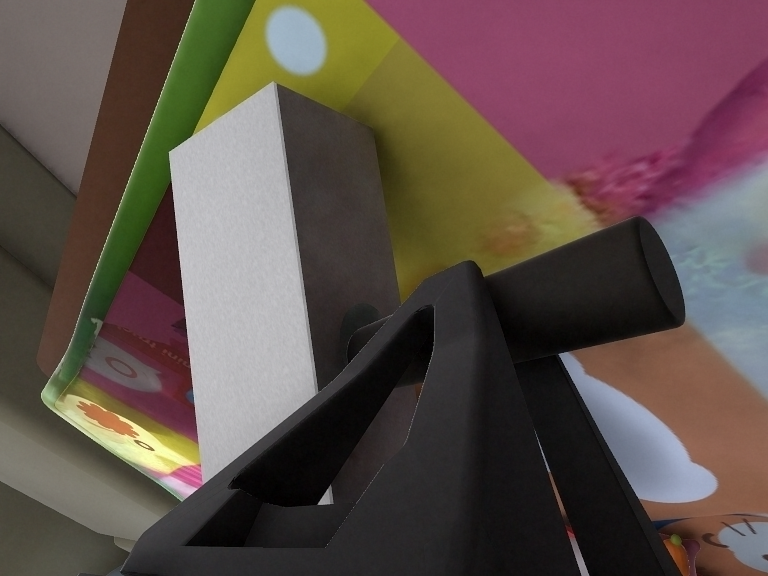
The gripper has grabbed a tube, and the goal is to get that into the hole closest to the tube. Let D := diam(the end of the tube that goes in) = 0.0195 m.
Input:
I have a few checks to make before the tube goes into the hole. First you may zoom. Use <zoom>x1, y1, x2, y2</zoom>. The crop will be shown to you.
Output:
<zoom>270, 170, 630, 530</zoom>
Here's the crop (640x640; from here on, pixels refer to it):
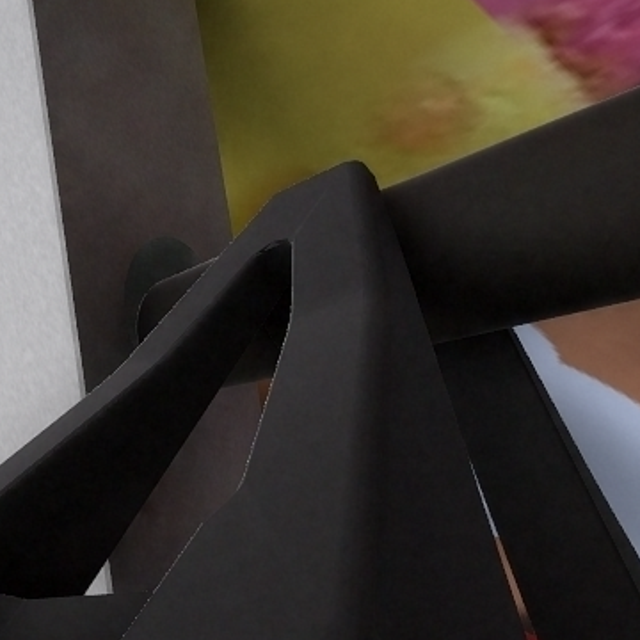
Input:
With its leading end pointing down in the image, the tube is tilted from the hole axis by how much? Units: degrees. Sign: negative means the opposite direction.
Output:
6
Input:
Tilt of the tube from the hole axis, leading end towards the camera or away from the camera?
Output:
away
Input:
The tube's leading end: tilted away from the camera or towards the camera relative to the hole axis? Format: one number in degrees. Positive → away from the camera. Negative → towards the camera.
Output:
7
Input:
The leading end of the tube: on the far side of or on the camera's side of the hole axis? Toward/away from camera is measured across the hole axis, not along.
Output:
camera's side
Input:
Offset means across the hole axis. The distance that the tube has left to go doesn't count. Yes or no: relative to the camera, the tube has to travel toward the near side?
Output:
No
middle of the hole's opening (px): [174, 309]
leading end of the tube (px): [178, 336]
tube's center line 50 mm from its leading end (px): [470, 246]
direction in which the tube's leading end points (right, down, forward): [-0.70, 0.31, 0.65]
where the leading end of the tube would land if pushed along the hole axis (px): [166, 338]
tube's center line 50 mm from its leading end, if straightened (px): [500, 288]
